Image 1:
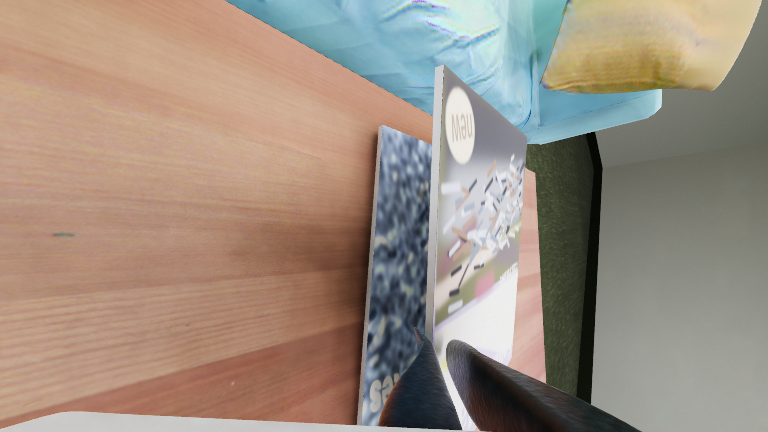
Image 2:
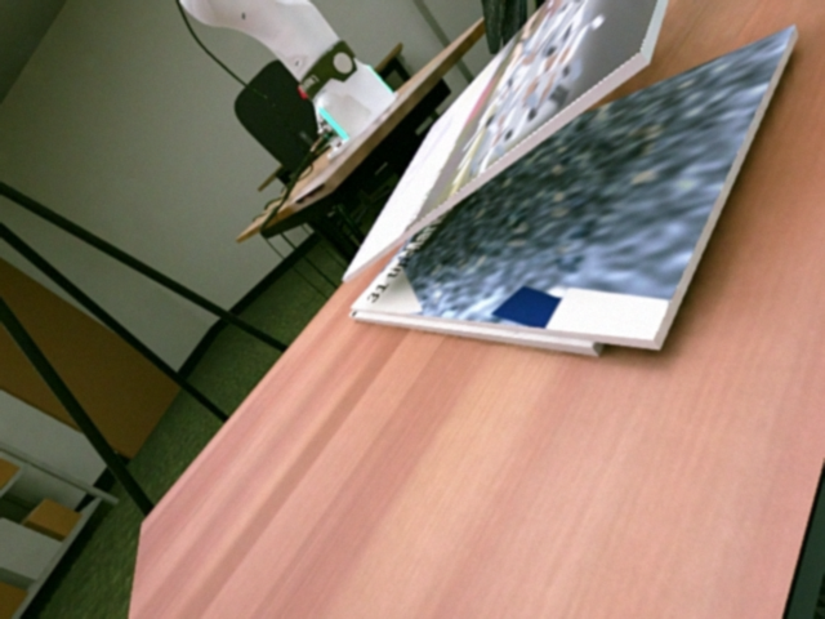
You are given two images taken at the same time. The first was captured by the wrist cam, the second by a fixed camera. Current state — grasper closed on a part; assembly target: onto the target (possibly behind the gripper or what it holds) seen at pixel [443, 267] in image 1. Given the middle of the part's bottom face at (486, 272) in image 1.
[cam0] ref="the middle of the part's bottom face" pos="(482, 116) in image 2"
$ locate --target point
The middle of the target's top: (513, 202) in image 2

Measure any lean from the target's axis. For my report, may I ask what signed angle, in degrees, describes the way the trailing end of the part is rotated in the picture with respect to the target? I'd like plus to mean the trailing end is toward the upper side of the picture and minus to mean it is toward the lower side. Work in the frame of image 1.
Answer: -7°
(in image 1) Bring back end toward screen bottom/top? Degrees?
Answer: Toward screen top, 7°
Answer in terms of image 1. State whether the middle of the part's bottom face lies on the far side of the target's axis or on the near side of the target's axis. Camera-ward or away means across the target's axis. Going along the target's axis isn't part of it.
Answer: Near side
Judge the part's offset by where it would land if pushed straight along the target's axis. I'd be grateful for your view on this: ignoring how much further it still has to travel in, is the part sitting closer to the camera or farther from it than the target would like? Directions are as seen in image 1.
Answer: closer
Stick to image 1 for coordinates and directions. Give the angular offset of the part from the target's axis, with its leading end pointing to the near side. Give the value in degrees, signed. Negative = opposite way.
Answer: 9
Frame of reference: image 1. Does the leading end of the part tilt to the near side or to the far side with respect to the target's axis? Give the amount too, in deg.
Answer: Near side, 9°
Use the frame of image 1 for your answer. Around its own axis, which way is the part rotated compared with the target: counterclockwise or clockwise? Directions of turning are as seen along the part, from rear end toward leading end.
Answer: Counterclockwise
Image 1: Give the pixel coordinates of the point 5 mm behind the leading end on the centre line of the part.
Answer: (492, 274)
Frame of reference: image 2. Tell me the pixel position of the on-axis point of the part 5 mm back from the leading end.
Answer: (477, 111)
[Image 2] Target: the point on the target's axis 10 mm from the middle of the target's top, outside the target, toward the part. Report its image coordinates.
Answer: (505, 191)
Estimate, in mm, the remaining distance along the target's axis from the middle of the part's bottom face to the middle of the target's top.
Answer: 57.3 mm
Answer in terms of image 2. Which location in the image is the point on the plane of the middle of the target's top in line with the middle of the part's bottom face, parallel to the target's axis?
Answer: (529, 183)
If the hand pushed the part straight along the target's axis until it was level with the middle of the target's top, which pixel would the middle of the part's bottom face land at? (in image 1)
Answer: (431, 266)
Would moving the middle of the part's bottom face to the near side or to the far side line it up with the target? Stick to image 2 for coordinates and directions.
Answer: Near side
